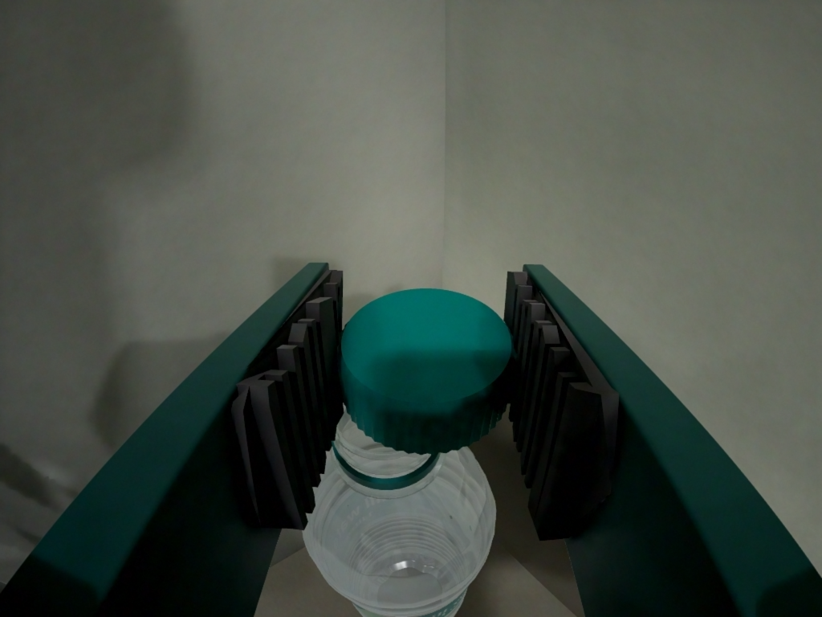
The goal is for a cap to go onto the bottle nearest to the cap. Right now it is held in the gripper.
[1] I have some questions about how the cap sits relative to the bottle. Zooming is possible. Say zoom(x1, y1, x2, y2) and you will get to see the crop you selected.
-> zoom(260, 200, 630, 570)
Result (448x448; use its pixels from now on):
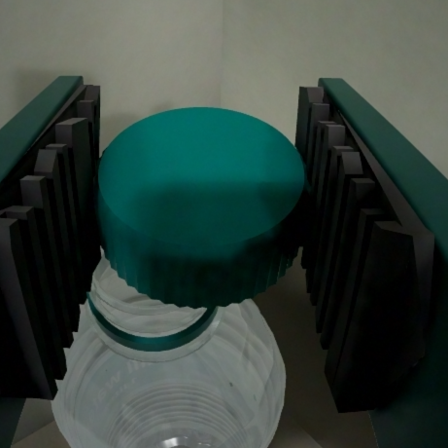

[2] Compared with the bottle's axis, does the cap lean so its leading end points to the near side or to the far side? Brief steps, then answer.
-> Leading end at (200, 223)
10 mm back along its center line: (201, 176)
If it were straight, that would be at (200, 179)
The difference has a component of 2.5 px to the far side
At about 5.01 px/mm, that's 2.5 / 5.01 = 0.5 mm
Its tail end leans asin(0.5 / 10) = 3° that way, so its leading end points to the near side
=> near side

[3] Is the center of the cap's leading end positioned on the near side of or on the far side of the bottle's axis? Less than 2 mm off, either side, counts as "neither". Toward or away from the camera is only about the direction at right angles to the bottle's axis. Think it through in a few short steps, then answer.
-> Leading end at (200, 223), bottle at (149, 253)
Gap along the axis ≈ 21.9 mm
Pushed straight on, it lands at (200, 294)
Its miss has a component of 44.6 px to the near side
Scale that way ≈ 4.19 px/mm
Offset = 44.6 / 4.19 = 10.6 mm
=> near side

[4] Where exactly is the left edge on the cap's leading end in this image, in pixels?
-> (99, 228)

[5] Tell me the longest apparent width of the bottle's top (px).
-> 136 px

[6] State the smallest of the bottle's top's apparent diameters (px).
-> 110 px

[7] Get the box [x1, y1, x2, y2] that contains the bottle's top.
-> [82, 203, 217, 313]

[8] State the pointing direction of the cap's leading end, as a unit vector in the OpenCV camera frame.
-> [0.02, 0.79, 0.61]

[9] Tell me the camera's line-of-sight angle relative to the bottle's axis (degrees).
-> 36°
